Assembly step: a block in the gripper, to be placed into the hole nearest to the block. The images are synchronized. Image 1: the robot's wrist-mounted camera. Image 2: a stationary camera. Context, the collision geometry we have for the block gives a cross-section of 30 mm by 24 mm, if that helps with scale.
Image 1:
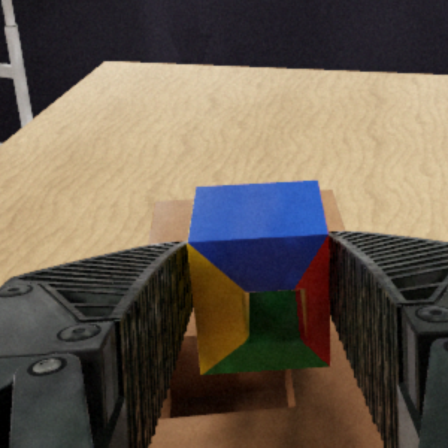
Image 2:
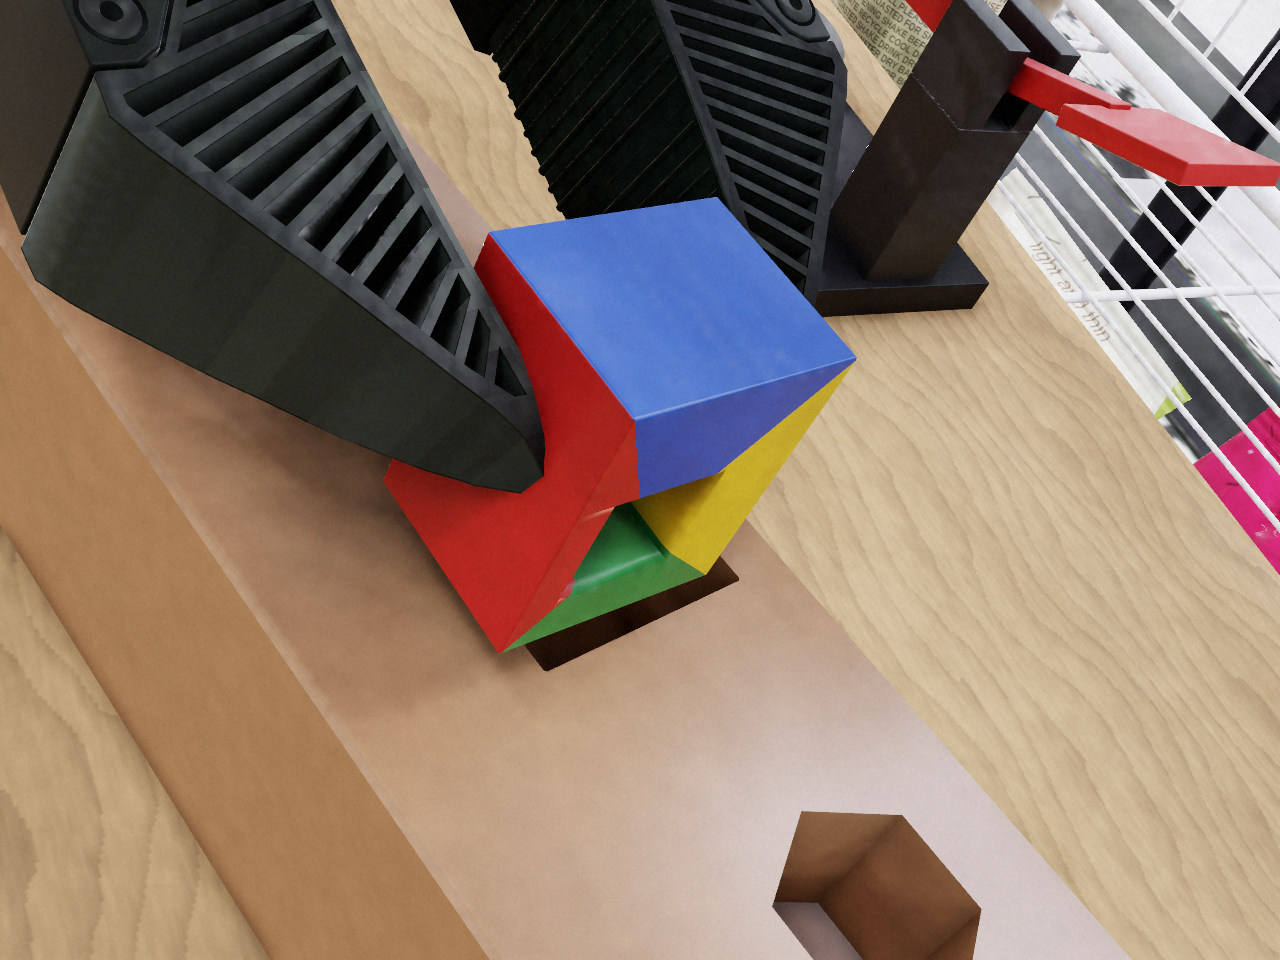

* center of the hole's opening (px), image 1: [225, 370]
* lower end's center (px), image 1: [264, 335]
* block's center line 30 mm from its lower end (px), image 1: [258, 230]
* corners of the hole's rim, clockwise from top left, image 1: [164, 338], [284, 327], [295, 406], [156, 419]
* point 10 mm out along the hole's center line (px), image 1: [223, 338]
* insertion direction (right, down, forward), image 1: [0.02, 0.93, 0.37]
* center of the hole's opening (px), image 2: [582, 542]
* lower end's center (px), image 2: [548, 529]
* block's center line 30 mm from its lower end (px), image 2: [655, 340]
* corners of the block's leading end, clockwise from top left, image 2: [380, 480], [591, 423], [706, 575], [498, 655]
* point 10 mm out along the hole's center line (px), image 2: [612, 488]
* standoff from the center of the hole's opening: 8.7 mm
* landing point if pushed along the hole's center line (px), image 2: [524, 576]
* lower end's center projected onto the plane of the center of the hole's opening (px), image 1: [266, 362]
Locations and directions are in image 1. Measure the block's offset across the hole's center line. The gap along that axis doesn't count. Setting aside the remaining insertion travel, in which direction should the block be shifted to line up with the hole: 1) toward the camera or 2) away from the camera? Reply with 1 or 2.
1
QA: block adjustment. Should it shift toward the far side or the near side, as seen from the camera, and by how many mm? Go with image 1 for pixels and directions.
Near side, 1.3 mm
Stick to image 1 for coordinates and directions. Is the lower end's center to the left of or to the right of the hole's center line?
right
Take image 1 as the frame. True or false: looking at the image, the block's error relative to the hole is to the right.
True
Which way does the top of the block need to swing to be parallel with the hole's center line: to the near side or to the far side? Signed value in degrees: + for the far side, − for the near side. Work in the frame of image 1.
-1
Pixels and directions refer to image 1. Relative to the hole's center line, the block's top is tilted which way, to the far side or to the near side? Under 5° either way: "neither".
neither
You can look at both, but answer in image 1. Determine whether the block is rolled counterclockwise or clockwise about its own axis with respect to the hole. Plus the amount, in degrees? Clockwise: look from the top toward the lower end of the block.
clockwise, 3°
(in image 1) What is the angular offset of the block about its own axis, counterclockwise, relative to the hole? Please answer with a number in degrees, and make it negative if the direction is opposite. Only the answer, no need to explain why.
-3
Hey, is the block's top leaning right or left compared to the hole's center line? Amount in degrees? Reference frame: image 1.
left, 1°
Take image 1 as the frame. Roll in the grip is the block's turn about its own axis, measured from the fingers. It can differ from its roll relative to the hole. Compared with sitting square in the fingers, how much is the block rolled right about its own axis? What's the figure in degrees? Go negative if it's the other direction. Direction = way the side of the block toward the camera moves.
0
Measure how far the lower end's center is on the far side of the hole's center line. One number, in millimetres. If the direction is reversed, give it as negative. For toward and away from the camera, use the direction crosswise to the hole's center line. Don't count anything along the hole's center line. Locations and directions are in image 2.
-9.4
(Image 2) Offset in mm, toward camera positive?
9.4 mm
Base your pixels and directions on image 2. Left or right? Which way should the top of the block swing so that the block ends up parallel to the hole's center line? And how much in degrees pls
left, 2°
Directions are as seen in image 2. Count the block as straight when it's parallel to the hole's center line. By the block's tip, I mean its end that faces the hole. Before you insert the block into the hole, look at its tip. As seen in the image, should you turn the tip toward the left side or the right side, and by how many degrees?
The right side, 2 degrees
